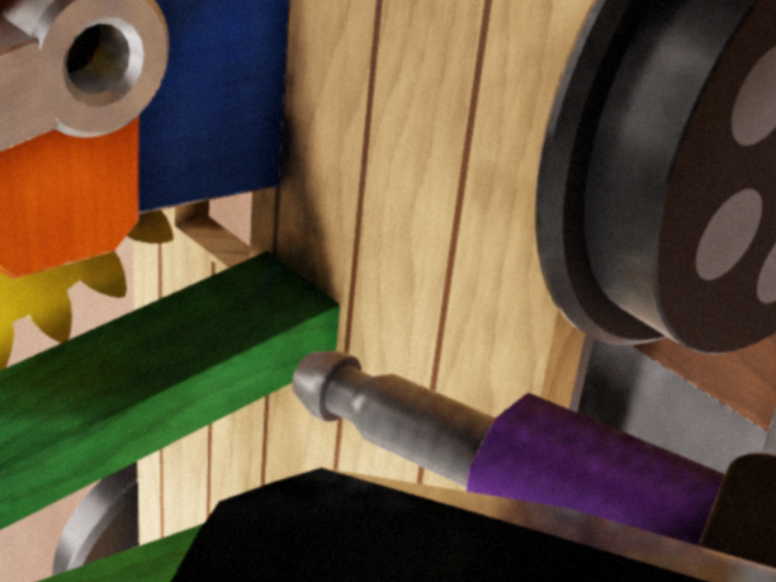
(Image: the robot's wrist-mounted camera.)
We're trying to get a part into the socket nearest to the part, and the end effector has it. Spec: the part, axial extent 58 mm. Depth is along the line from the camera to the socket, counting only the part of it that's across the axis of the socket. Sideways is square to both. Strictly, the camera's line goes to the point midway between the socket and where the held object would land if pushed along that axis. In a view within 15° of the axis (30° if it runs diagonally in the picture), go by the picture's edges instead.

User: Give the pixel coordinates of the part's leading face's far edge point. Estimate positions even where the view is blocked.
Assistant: [320, 382]

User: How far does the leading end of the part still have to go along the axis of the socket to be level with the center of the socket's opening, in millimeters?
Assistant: 30.7 mm

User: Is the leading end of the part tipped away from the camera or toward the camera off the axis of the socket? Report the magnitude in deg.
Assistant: toward, 7°

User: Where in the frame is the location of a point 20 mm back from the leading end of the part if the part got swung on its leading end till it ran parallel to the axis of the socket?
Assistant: [469, 499]

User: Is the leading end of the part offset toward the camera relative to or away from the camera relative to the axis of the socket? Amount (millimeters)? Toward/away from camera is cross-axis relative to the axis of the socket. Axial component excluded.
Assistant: away, 11.7 mm

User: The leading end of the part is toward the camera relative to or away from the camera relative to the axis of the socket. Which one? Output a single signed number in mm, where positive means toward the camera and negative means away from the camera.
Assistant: -11.7

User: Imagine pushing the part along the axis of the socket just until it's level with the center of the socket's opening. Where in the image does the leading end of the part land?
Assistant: [112, 223]

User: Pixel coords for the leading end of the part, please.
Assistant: [306, 374]

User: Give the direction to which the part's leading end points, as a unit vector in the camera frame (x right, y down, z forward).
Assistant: [-0.80, -0.36, 0.47]

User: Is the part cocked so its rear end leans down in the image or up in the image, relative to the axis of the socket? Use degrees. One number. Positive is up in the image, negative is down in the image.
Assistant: 11
